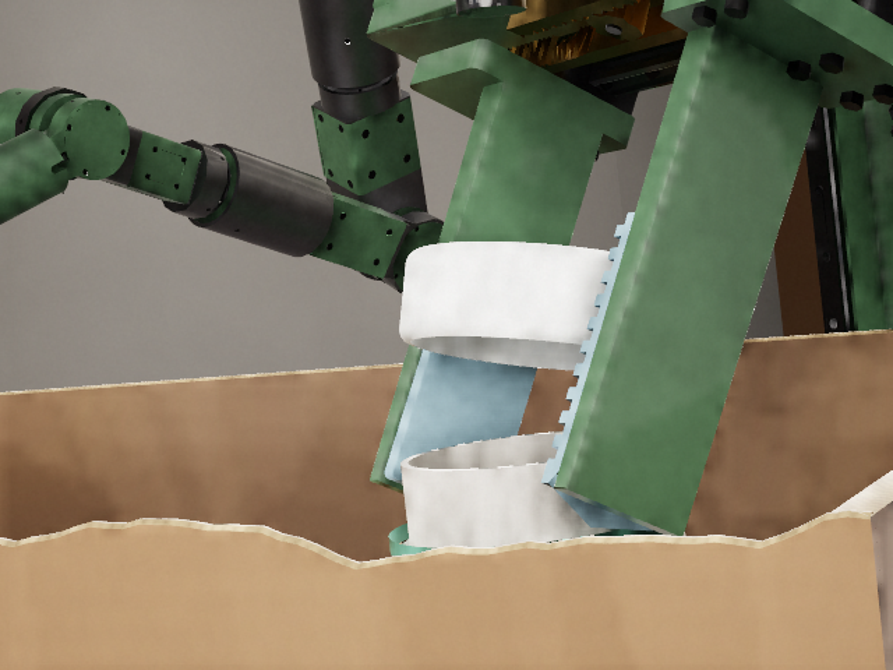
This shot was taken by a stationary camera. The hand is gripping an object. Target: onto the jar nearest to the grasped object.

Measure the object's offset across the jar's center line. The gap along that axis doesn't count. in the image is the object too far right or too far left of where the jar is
too far right
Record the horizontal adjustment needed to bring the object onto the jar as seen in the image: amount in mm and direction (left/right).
5.1 mm left
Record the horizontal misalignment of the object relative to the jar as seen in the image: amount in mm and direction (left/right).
5.1 mm right
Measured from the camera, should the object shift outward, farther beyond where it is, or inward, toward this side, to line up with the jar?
Inward
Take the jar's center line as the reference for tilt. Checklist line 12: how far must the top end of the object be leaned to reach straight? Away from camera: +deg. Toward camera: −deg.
-10.3°
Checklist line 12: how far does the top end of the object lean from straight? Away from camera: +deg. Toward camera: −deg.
10.3°
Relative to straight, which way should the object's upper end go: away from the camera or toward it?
Its upper end should go toward the camera.
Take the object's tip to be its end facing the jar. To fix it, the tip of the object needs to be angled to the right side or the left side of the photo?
It needs to be angled to the right side.
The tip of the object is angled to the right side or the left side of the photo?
It is angled to the left side.
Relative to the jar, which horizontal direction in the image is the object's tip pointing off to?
Left
